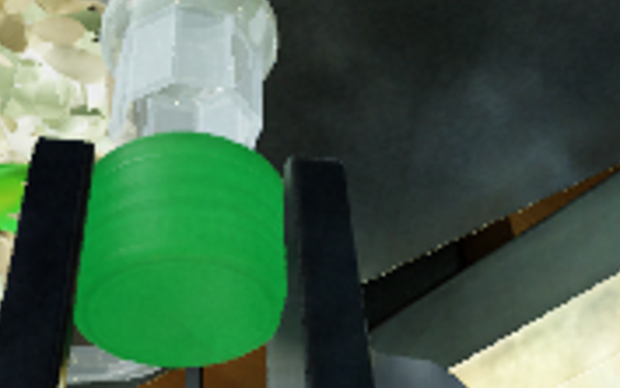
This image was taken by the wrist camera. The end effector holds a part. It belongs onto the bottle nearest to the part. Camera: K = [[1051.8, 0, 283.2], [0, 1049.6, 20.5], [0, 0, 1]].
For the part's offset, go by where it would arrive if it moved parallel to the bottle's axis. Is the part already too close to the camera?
No

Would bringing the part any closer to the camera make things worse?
No

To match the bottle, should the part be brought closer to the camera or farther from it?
Closer
